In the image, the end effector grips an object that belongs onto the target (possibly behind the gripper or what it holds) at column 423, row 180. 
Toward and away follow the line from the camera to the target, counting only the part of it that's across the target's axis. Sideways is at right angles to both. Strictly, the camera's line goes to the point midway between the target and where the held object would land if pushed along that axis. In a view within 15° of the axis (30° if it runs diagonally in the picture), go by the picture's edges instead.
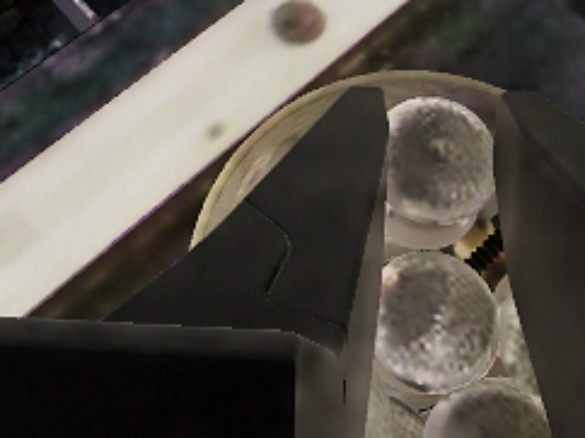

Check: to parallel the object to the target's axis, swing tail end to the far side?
yes

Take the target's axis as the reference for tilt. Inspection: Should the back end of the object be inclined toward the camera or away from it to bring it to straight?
The back end should be inclined 6° away from the camera.

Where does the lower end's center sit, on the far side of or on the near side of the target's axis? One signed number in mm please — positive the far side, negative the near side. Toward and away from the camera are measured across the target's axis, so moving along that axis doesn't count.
0

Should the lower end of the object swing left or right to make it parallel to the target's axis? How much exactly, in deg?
0°

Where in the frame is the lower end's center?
(432, 161)

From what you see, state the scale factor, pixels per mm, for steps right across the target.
8.1

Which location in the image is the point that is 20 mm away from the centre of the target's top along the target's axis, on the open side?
(453, 112)

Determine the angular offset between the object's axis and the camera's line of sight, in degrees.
19°

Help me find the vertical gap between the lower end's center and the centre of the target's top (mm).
6 mm

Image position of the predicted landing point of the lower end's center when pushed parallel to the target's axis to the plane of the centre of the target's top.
(424, 179)
